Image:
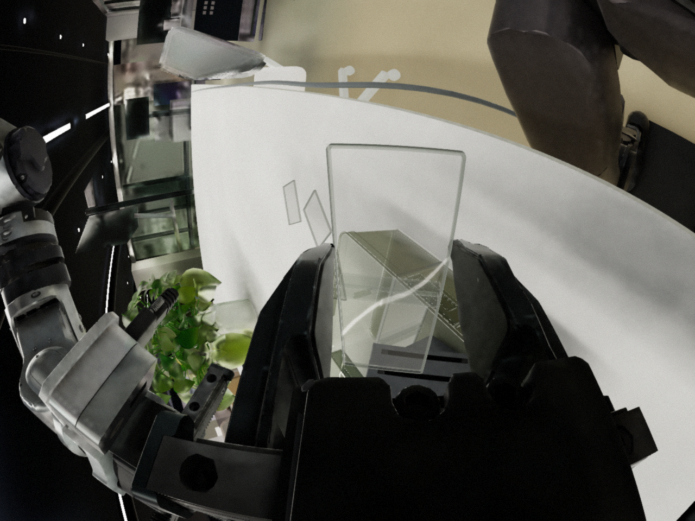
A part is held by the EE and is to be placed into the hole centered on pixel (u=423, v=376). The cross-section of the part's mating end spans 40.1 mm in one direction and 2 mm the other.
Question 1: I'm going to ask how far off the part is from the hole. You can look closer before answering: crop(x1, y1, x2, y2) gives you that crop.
crop(230, 150, 560, 480)
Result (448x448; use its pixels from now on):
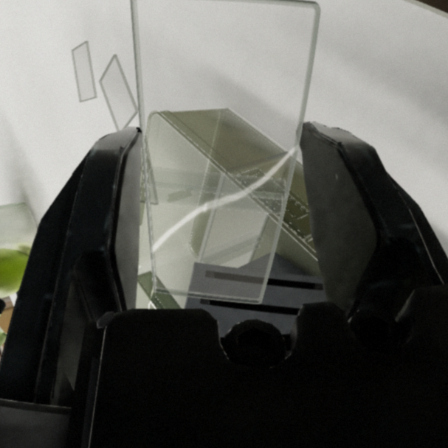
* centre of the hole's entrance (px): x=262, y=308
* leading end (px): x=207, y=297
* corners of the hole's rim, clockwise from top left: x=209, y=298, x=314, y=310, x=314, y=316, x=208, y=304
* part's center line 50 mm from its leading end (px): x=214, y=202
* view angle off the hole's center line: 31°
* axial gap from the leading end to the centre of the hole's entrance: 5.0 mm
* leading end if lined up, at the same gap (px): x=264, y=301
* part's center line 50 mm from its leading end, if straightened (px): x=215, y=205
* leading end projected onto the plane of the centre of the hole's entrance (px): x=206, y=303
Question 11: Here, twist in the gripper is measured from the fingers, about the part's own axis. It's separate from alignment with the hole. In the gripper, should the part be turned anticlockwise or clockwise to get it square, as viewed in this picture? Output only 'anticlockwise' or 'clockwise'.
anticlockwise
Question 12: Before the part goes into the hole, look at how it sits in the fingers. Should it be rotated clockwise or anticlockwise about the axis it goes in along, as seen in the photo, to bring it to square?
It should be rotated anticlockwise.
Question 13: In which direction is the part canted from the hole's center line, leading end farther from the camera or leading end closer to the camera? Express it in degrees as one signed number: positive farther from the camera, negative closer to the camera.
-1
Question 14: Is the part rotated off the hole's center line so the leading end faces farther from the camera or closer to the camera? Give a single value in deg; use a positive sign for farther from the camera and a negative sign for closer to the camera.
-1
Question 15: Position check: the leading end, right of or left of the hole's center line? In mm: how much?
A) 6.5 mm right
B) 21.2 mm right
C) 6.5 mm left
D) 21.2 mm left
D
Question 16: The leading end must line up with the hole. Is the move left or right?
right
